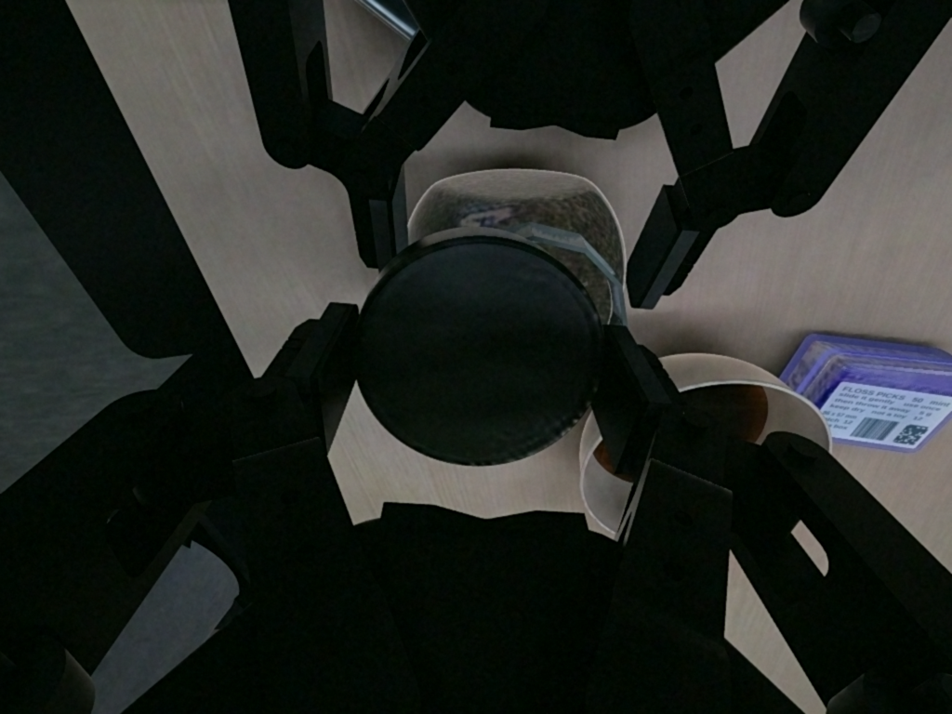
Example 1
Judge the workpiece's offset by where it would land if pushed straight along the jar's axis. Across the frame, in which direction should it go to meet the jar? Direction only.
right

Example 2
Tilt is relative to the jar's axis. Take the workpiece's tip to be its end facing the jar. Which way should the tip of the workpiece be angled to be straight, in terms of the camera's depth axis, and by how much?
Toward the camera, 9°

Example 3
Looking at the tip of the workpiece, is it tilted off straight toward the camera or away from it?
Away

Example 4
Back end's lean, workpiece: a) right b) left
a

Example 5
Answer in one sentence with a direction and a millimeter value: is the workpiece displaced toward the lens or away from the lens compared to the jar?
It is displaced 2 mm toward the lens.

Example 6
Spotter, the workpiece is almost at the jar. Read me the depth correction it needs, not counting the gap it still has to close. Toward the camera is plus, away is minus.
-2 mm

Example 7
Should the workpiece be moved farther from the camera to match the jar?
Yes
